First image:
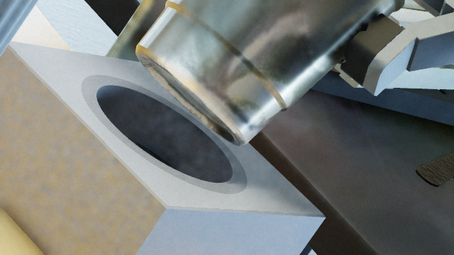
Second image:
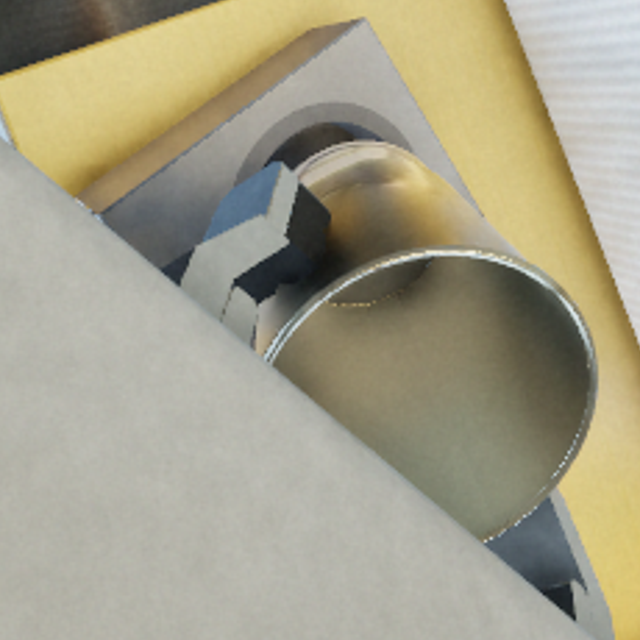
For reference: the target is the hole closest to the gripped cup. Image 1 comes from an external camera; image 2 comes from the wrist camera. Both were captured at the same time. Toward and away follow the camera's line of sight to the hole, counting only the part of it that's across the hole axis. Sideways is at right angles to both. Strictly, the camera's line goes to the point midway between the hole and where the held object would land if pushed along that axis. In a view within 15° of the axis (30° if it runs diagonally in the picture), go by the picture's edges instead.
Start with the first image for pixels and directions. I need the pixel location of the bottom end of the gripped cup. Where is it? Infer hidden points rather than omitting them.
(187, 99)
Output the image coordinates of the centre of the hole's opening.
(165, 133)
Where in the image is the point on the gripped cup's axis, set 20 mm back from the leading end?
(228, 54)
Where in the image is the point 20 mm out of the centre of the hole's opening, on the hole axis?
(197, 84)
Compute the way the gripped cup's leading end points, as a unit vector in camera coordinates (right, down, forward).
[-0.66, 0.74, -0.12]
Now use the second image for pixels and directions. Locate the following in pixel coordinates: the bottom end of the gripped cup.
(357, 222)
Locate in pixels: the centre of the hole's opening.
(334, 213)
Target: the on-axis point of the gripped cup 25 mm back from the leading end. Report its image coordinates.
(376, 272)
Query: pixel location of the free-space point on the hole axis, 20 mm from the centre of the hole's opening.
(369, 223)
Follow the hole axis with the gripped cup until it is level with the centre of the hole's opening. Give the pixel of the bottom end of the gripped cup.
(334, 215)
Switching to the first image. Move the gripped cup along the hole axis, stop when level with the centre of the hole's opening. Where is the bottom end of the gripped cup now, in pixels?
(165, 132)
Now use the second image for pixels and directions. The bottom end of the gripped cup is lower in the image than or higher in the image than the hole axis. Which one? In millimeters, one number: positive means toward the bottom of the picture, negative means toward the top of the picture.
0.5
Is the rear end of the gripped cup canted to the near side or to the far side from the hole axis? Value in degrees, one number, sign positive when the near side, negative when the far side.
11
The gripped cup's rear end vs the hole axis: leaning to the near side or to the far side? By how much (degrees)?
11 deg to the near side
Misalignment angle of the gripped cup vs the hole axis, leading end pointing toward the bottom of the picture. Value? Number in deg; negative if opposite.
-23
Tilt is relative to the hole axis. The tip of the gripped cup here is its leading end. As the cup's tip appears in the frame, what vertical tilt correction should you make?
Tip tilted down
